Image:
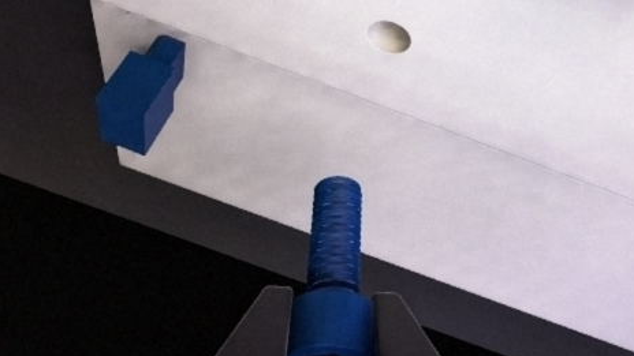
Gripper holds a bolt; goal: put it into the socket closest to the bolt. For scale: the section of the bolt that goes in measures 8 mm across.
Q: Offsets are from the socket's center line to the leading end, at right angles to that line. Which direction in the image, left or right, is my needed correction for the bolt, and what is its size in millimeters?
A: Left, 0.8 mm

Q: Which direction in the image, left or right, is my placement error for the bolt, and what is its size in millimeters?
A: Right, 0.8 mm

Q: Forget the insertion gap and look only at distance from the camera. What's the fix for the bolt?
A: Move it toward the camera.

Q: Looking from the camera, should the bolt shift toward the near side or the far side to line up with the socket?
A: Near side

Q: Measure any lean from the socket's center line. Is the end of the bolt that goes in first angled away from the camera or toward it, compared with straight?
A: away

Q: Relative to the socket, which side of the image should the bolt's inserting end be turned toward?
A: Right

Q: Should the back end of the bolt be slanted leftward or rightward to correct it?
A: It should be slanted leftward.

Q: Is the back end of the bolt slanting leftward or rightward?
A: It slants rightward.
